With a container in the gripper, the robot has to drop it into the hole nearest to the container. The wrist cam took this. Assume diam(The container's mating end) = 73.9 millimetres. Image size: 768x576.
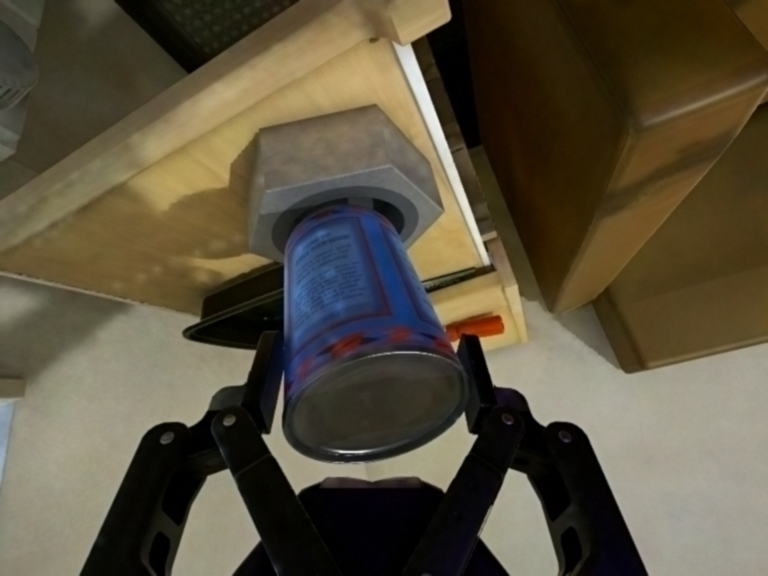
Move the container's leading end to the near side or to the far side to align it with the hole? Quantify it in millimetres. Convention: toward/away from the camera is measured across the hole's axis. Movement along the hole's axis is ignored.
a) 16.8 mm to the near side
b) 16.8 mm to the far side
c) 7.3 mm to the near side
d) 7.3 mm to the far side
d
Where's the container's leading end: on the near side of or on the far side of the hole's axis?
Near side
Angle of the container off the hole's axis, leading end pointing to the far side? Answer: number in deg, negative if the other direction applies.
29
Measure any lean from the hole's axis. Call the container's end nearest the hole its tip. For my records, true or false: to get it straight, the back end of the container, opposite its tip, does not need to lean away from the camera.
False
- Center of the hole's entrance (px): (347,233)
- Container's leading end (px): (344,257)
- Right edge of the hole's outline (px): (404,223)
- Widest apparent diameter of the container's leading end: 116 px
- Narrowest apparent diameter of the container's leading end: 97 px
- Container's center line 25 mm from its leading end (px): (350,281)
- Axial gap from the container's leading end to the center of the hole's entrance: 21.5 mm
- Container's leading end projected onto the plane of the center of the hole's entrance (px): (339,228)
